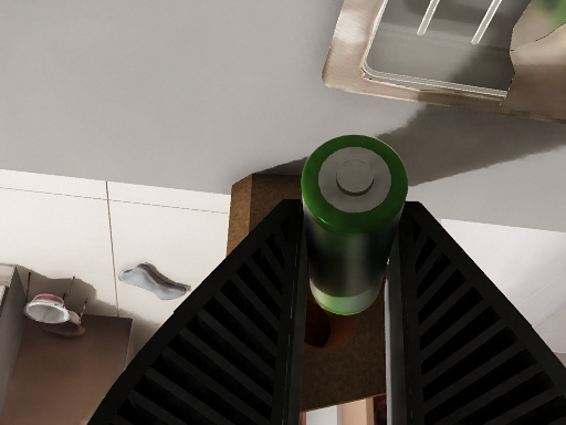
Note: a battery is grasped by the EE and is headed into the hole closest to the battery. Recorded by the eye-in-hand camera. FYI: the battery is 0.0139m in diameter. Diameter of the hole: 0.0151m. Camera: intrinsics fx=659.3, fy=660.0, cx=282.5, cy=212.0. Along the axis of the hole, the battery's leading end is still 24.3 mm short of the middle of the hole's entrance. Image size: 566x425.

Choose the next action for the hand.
Tilt the battery's rear end 10° right and 6° down in the image, pivoting on its leading end. Shift the battery 3.6 mm down in the image. Then push it straight in.
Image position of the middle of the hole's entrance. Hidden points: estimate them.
(322, 314)
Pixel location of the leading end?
(344, 281)
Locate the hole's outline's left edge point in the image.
(289, 313)
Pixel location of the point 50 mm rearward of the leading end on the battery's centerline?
(354, 176)
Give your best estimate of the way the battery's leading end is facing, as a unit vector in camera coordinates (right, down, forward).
[0.06, 0.37, 0.93]
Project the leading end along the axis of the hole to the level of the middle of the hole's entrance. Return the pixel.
(323, 298)
